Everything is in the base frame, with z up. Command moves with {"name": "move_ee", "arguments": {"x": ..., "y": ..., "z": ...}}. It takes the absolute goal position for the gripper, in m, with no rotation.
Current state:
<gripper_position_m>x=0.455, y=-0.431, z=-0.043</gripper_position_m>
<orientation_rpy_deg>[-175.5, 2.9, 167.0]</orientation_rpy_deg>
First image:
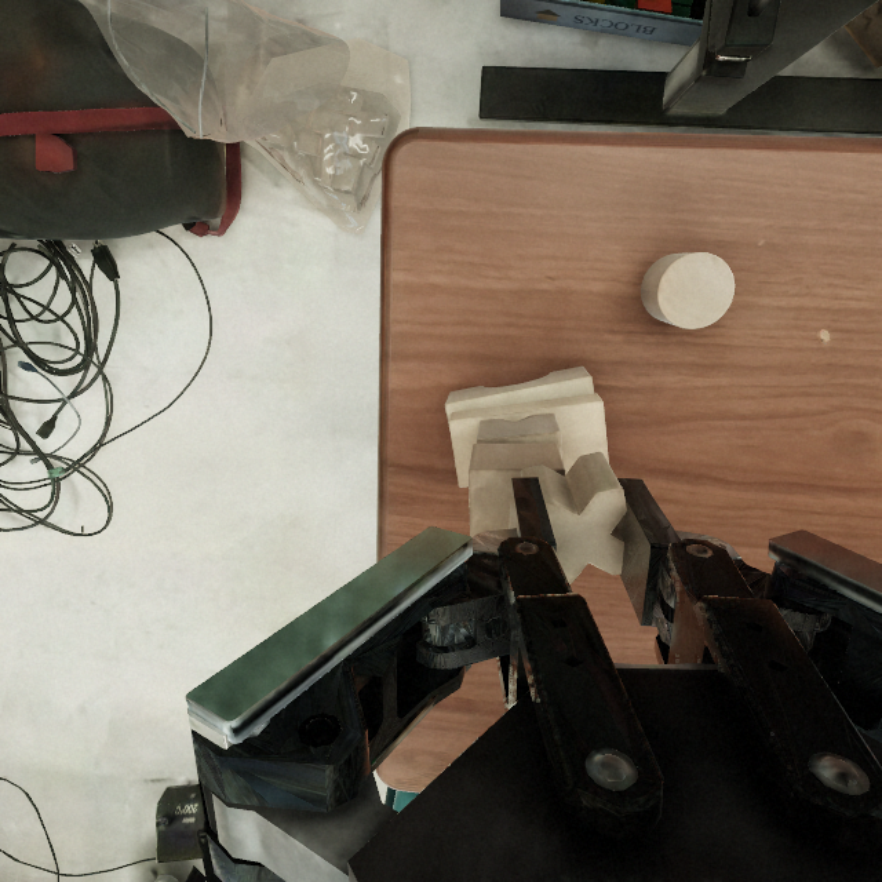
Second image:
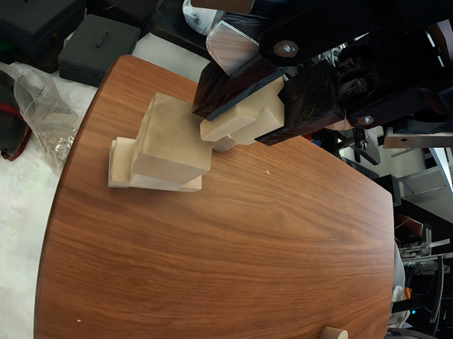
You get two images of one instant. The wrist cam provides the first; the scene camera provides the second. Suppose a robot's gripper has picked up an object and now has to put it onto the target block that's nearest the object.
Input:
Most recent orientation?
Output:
[-175.5, 2.9, 167.0]

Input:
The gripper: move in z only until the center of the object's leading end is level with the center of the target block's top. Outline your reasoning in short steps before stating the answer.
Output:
Now at x=0.455, y=-0.431, z=-0.043
Move by x=0.000, y=0.000, z=-0.007
x: 0.455 + 0.000 = 0.455
y: -0.431 + 0.000 = -0.431
z: -0.043 - 0.007 = -0.050
=> {"name": "move_ee", "arguments": {"x": 0.455, "y": -0.431, "z": -0.050}}
